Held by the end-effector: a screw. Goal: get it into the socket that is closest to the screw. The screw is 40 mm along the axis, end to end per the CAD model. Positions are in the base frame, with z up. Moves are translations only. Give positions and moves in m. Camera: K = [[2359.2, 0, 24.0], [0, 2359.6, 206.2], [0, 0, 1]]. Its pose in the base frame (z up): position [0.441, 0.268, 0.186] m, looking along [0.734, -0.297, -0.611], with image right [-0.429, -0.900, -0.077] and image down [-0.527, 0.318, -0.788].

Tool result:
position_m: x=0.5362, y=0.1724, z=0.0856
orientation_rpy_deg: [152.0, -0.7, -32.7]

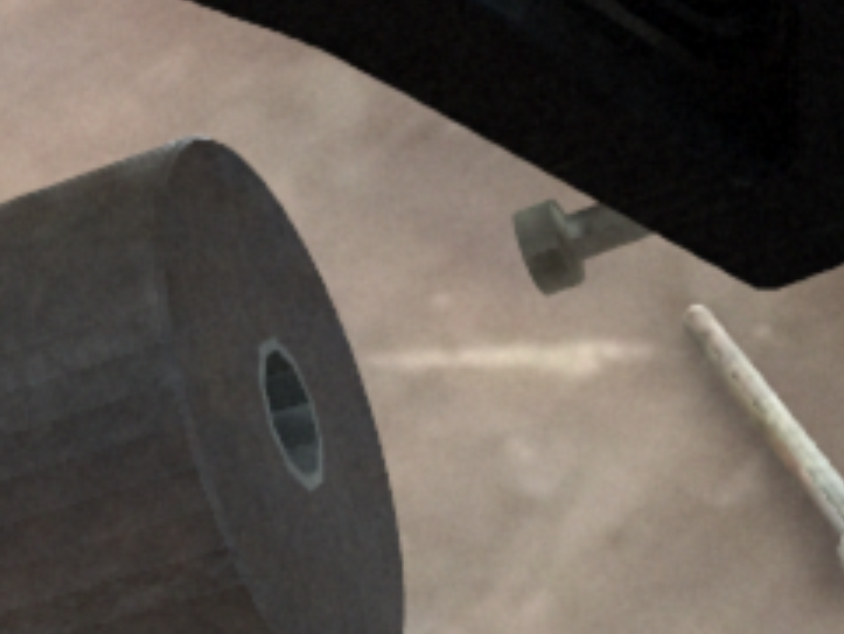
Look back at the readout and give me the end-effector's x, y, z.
x=0.5362, y=0.1724, z=0.0856
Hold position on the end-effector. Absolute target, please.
x=0.5362, y=0.1724, z=0.0856
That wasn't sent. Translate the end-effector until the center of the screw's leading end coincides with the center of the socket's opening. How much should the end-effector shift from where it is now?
x=0.0075, y=0.0149, z=-0.0143
